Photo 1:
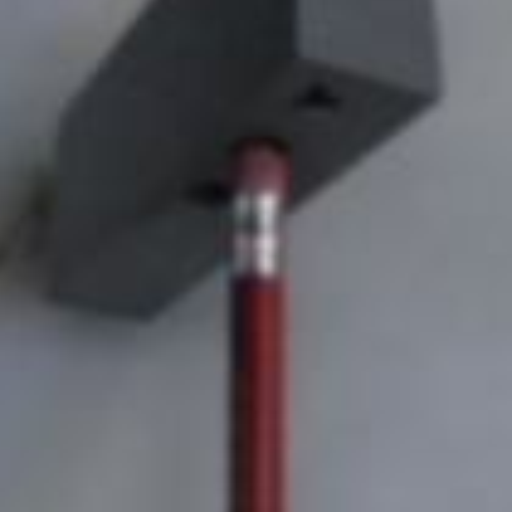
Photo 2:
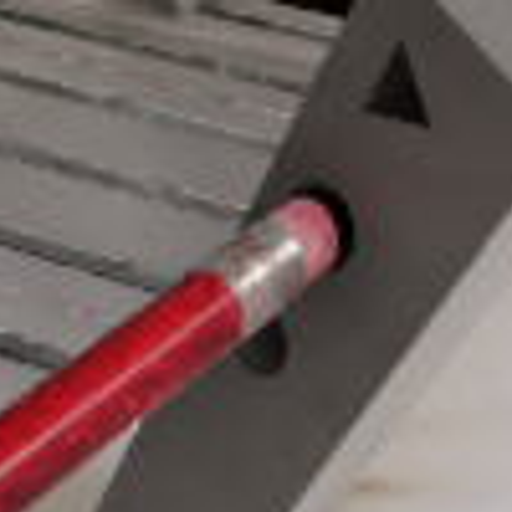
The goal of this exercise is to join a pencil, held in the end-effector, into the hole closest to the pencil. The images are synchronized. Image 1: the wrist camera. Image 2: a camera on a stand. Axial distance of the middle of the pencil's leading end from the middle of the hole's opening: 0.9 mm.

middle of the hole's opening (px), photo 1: (258, 150)
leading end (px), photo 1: (257, 155)
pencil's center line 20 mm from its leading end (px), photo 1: (256, 286)
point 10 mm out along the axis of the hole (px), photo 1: (259, 212)
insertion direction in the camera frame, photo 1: [-0.02, -0.93, 0.37]
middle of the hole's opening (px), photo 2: (319, 228)
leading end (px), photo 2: (313, 231)
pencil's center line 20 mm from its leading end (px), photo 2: (206, 313)
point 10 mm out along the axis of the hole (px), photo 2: (269, 264)
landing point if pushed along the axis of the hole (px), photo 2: (317, 228)
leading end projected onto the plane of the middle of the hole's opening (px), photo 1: (257, 150)
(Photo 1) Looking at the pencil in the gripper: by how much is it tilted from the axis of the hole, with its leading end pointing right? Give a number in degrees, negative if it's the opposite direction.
1
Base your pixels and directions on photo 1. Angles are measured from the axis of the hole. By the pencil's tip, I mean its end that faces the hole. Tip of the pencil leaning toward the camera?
Yes
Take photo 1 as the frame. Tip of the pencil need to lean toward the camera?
No
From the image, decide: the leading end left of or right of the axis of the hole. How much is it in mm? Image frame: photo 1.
0.2 mm left
